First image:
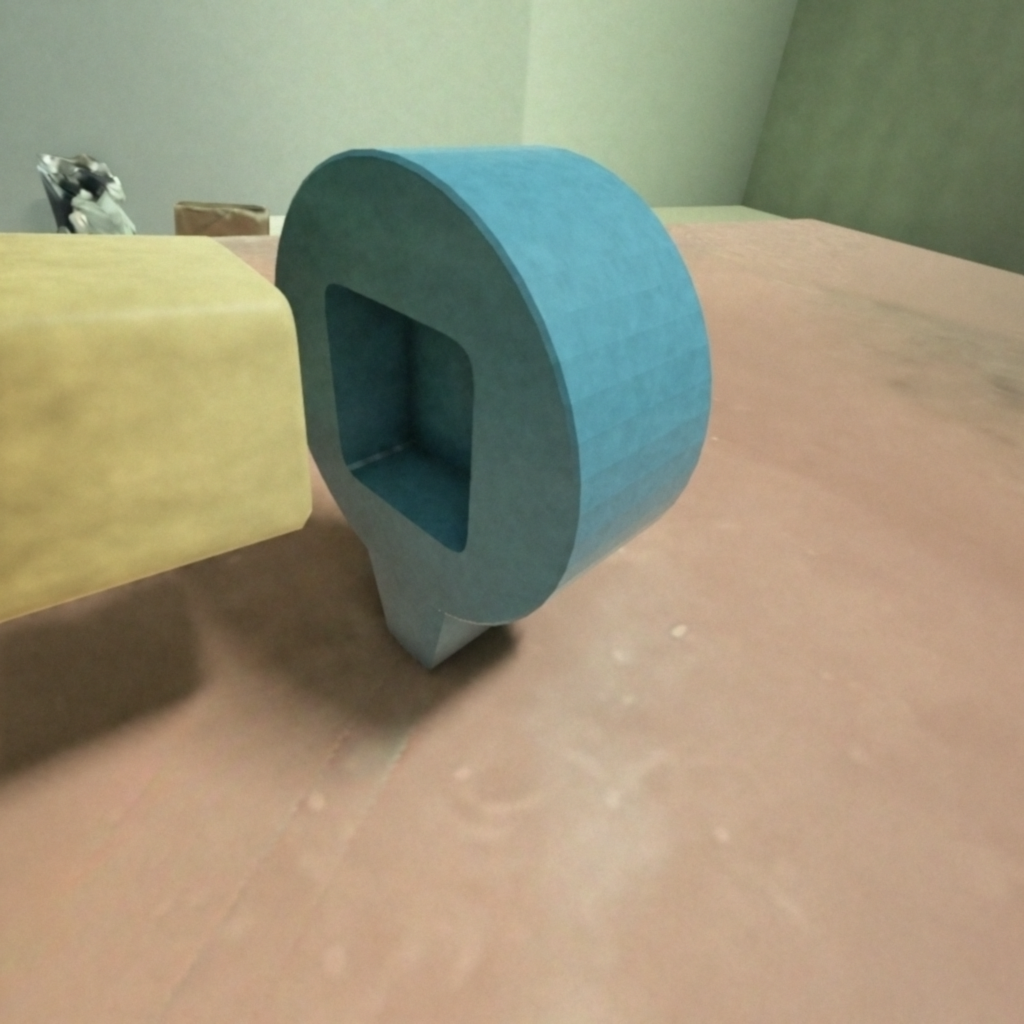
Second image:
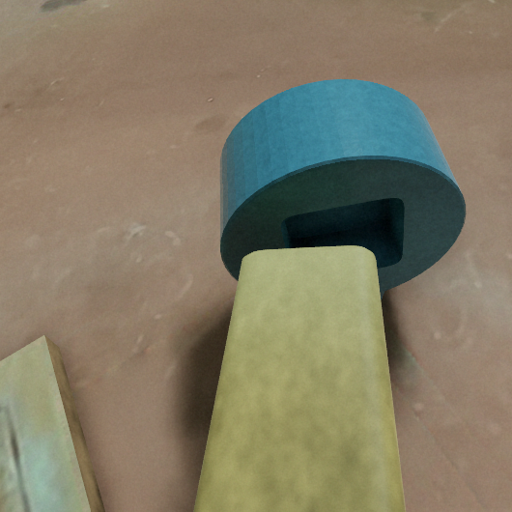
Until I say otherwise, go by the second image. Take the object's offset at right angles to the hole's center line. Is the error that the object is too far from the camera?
No
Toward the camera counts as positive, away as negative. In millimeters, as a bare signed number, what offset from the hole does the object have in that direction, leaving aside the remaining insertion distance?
7.7
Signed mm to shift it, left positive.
-11.8 mm
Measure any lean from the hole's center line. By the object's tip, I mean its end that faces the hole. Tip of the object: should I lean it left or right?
Left.
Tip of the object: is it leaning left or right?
Right.
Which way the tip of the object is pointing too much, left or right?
It points too much to the right.
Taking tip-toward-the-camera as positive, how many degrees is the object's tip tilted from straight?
-4 degrees
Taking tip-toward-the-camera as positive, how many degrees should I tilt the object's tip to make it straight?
4 degrees
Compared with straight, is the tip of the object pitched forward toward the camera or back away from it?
The tip is pitched back away from the camera.
